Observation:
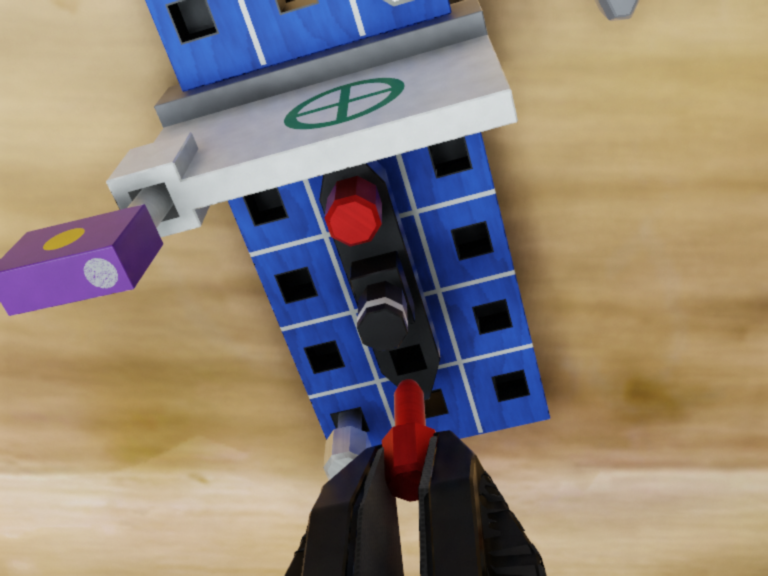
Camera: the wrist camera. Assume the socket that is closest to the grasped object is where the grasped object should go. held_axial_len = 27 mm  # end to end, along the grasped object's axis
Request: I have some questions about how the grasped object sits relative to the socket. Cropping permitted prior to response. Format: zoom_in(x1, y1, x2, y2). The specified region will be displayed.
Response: zoom_in(210, 260, 490, 540)
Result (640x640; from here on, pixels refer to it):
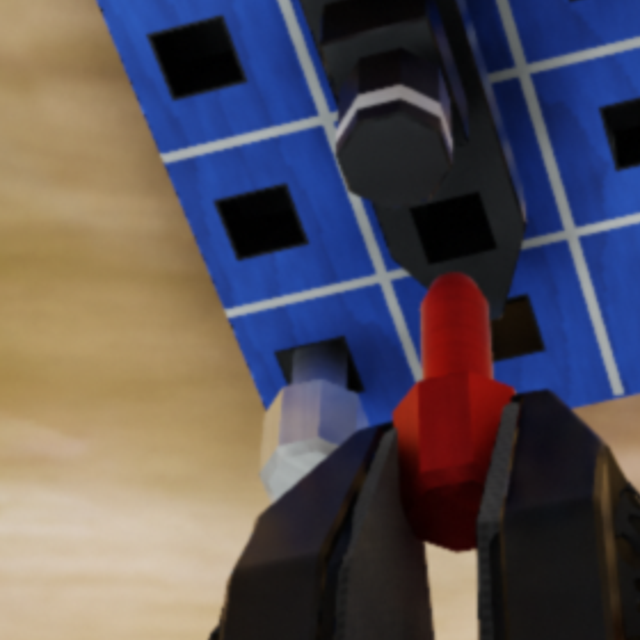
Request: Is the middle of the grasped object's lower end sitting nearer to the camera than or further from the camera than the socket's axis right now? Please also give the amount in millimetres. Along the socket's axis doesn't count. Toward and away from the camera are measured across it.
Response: Nearer, 8.0 mm
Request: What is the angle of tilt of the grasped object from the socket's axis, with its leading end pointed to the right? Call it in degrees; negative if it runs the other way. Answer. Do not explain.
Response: -0.6
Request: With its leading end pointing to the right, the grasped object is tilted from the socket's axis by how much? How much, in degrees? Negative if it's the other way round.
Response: -0.6
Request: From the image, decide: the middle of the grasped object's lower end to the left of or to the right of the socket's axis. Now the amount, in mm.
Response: Left, 0.2 mm
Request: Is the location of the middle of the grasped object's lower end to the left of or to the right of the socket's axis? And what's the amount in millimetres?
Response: Left, 0.2 mm
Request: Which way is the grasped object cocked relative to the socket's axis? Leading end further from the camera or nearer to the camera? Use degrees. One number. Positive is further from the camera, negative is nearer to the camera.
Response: -9.4
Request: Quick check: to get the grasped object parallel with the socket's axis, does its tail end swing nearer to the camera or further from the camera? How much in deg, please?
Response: Nearer, 9.4°
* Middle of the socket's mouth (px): (453, 228)
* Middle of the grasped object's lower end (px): (453, 286)
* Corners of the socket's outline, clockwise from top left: (408, 207), (479, 191), (497, 248), (428, 265)
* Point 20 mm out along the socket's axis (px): (457, 345)
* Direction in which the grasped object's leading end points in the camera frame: [-0.01, -0.63, 0.78]
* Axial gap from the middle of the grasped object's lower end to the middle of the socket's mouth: 21.2 mm
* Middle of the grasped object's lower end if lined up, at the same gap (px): (457, 353)
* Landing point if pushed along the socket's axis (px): (449, 165)
